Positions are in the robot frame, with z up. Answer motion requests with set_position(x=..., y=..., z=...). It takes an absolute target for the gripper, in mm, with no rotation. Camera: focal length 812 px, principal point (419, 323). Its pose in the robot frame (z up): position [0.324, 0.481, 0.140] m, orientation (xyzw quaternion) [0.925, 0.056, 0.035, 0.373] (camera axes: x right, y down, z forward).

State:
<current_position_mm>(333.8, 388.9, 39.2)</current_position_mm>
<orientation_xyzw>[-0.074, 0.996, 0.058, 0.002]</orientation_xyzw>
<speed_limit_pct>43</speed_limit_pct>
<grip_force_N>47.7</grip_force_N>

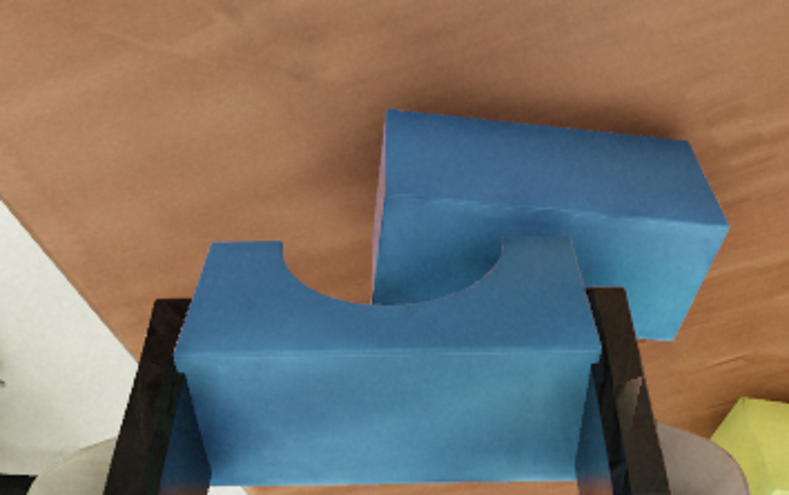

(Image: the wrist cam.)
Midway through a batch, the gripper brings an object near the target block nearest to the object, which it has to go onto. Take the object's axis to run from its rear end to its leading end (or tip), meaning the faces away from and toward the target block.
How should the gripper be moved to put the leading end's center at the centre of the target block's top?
set_position(x=360.1, y=395.6, z=35.2)
